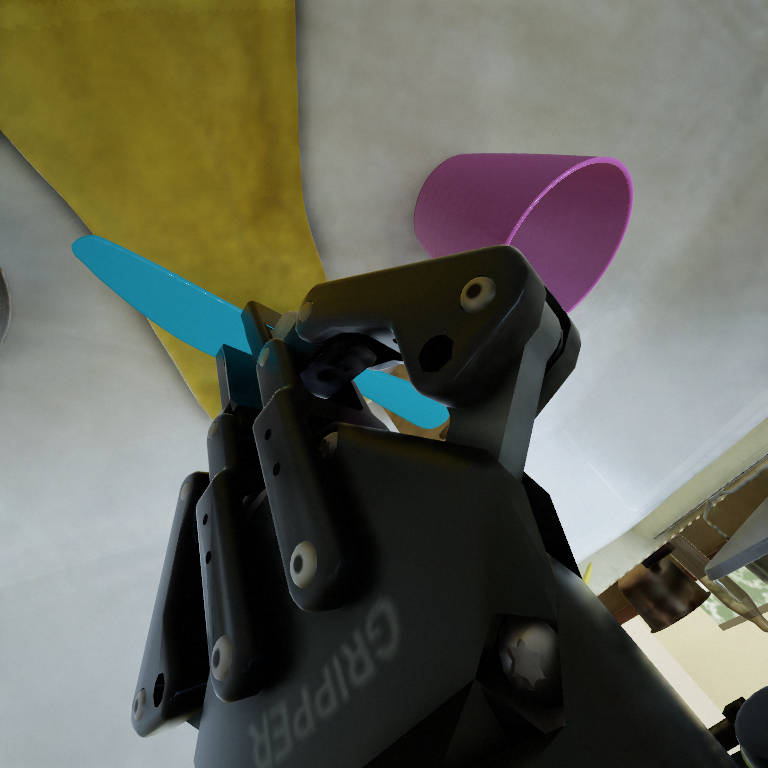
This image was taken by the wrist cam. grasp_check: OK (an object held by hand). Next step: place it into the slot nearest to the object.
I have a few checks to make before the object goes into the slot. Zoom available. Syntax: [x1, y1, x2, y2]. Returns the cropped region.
[340, 310, 540, 510]
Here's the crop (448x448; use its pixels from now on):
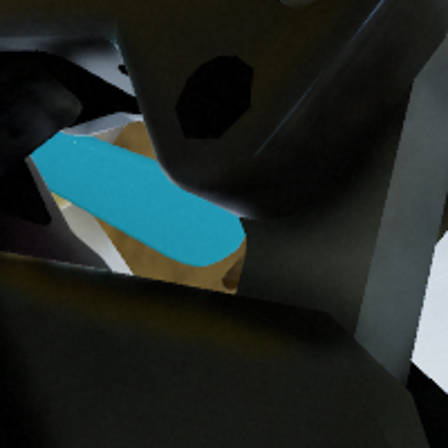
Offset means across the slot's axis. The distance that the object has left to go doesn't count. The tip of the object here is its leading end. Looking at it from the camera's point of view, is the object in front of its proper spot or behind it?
front
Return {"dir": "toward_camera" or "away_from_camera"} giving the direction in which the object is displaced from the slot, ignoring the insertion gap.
{"dir": "toward_camera"}
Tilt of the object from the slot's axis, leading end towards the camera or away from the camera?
Towards
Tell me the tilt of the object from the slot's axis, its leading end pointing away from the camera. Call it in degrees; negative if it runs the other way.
-7
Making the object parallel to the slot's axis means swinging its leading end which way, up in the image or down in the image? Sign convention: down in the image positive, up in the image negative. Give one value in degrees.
-6
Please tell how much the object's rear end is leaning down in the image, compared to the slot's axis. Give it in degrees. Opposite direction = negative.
-6
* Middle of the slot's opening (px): (252, 259)
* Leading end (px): (235, 242)
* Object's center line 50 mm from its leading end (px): (99, 180)
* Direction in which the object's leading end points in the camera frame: [0.72, 0.34, 0.60]
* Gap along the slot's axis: 18.6 mm
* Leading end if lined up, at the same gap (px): (215, 249)
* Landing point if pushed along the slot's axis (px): (271, 252)
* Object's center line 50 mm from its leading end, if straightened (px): (109, 206)
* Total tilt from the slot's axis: 9 degrees
